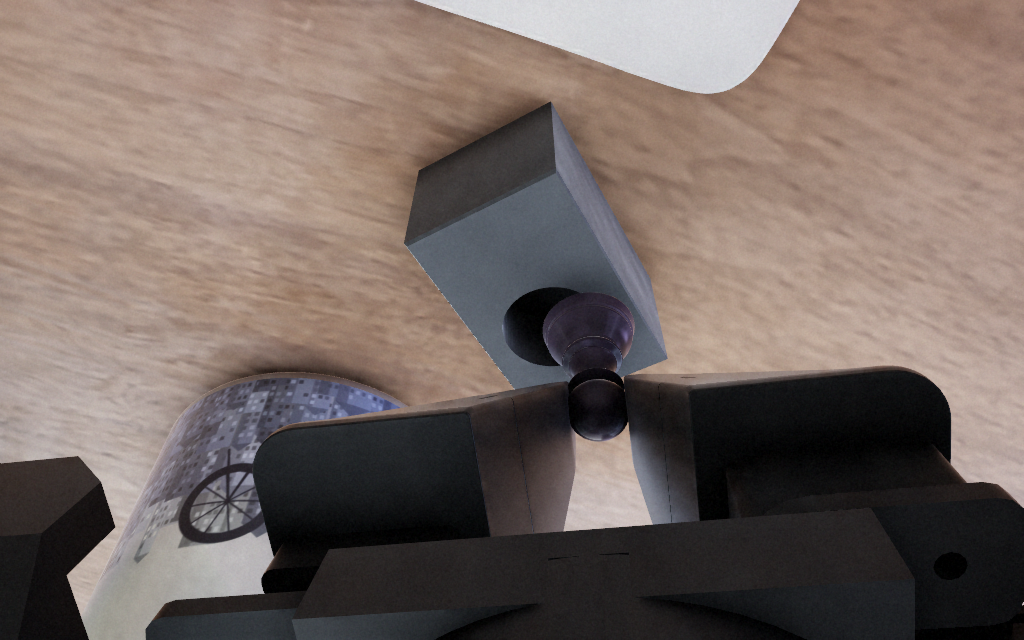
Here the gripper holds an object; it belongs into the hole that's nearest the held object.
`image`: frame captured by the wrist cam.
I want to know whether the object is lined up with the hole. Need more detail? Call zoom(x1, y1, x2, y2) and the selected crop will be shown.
zoom(390, 220, 740, 570)
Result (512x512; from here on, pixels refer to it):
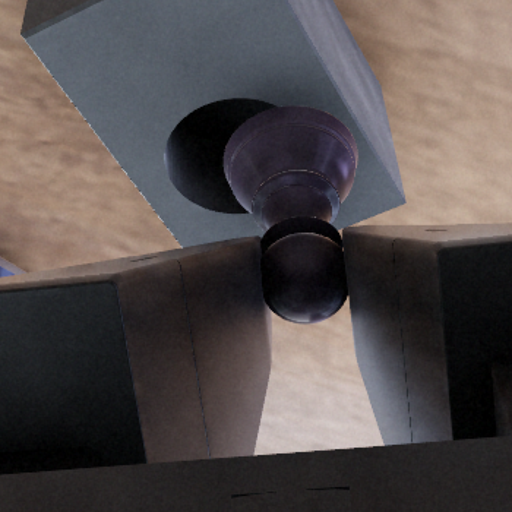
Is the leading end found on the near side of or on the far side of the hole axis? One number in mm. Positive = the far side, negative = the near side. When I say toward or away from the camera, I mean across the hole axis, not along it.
-4.7
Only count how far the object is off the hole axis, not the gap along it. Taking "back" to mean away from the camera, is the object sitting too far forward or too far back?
too far forward
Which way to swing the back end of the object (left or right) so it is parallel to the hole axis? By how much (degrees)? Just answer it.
Left, 0.5°
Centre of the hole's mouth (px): (238, 158)
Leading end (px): (290, 159)
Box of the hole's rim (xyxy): [164, 98, 312, 213]
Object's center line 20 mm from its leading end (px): (301, 249)
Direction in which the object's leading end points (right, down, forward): [0.00, -0.61, 0.80]
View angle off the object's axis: 38.3°
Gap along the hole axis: 7.1 mm
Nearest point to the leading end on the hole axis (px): (239, 187)
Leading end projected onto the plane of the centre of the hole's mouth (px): (287, 130)
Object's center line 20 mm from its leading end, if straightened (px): (300, 250)
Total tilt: 0.7°
